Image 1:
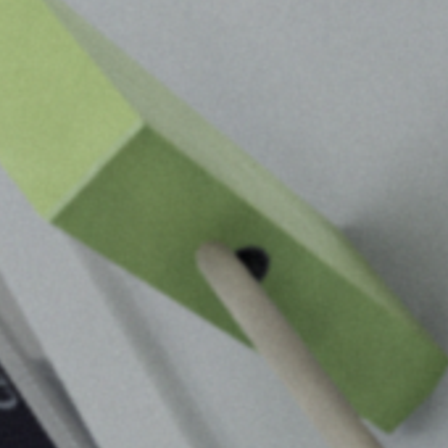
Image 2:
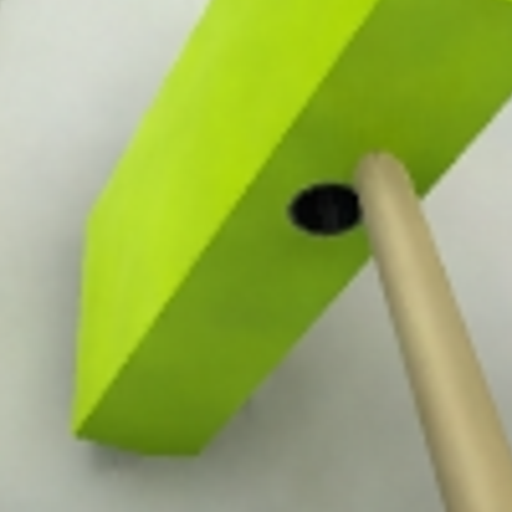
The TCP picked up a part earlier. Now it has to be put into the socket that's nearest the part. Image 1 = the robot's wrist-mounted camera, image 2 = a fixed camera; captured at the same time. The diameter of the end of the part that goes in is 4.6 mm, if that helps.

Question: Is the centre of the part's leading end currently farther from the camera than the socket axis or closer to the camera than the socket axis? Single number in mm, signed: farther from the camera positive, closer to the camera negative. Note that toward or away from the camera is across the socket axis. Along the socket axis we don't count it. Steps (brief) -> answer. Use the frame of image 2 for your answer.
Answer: Image 2: leading end at (376, 165), socket at (328, 209)
Image 1: leading end at (209, 251), socket at (243, 270)
Let g be the gap along the axis, d the offset away from image 2's camera, and s the offset to the right in image 2
s ≈ 5.0 mm
In image 2 it looks -2.9 mm out along the axis: 0.76 g + 0.65 d - 0.03 s = -2.9
In image 1 it looks -1.7 mm across the axis (right is positive): 0.78 d + 0.63 s = -1.7
Solving: g = 1.7 mm, d = -6.2 mm
Final answer: -6.2
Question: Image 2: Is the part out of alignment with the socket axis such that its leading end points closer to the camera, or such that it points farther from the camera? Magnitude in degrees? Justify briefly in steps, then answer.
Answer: Leading end at (376, 165)
20 mm back along its center line: (448, 386)
If it were straight, that would be at (448, 394)
The difference has a component of 8.1 px closer to the camera
At about 8.86 px/mm, that's 8.1 / 8.86 = 0.9 mm
Its rear end leans asin(0.9 / 20) = 3° that way, so its leading end points farther from the camera
Final answer: farther, 3 degrees
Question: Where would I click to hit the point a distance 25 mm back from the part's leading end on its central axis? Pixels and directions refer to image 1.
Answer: (314, 392)
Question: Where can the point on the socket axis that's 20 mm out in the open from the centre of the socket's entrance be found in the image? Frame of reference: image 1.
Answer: (331, 377)
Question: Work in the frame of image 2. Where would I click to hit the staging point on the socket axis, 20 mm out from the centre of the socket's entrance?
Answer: (380, 431)
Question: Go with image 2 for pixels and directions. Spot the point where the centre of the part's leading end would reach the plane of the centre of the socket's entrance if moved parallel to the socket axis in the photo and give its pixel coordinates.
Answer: (372, 151)
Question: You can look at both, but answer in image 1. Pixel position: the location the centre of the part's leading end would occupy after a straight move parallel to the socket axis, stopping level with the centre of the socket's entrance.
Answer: (202, 243)
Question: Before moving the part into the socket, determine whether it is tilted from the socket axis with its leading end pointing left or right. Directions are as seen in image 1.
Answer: right
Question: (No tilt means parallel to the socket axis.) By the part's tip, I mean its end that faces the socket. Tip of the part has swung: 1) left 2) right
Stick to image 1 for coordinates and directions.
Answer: 2
